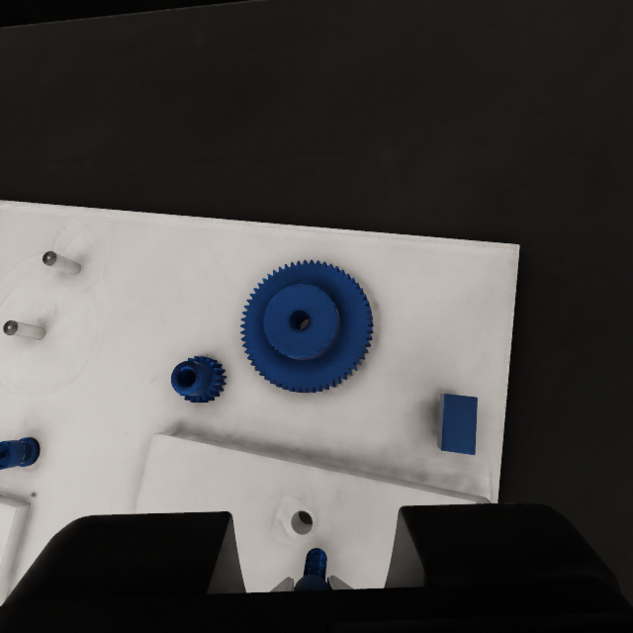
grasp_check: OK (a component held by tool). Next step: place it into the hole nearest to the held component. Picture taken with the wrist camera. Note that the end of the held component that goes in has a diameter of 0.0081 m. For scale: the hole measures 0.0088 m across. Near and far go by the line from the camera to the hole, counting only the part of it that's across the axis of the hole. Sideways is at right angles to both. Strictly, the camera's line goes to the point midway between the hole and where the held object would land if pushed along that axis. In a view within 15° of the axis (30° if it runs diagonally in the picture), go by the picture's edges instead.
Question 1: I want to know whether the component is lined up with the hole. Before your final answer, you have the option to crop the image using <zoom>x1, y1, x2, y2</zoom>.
<zoom>250, 493, 390, 633</zoom>
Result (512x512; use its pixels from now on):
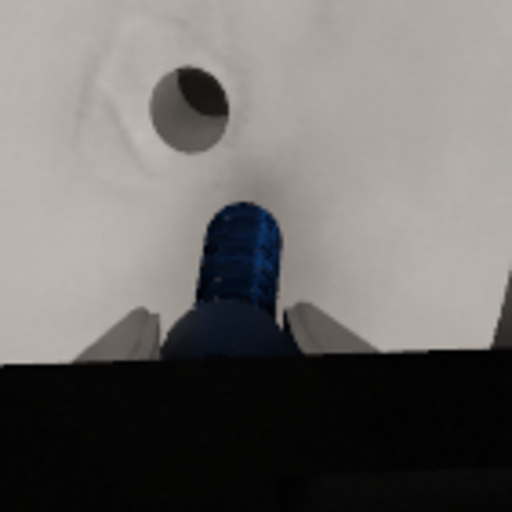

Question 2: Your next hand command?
Swing the component's tail end 11° to the left and 7° nearer to the camera, pivoting on its leading end. Shift the component 12 mm to the left and 5 mm nearer to the camera. Then push it straight in.
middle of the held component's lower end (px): [244, 236]
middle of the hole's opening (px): [189, 109]
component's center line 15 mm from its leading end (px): [232, 328]
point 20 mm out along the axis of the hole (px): [145, 167]
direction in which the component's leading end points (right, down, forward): [0.07, 0.00, 1.00]
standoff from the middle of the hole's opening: 5 mm
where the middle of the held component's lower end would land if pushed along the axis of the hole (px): [251, 221]
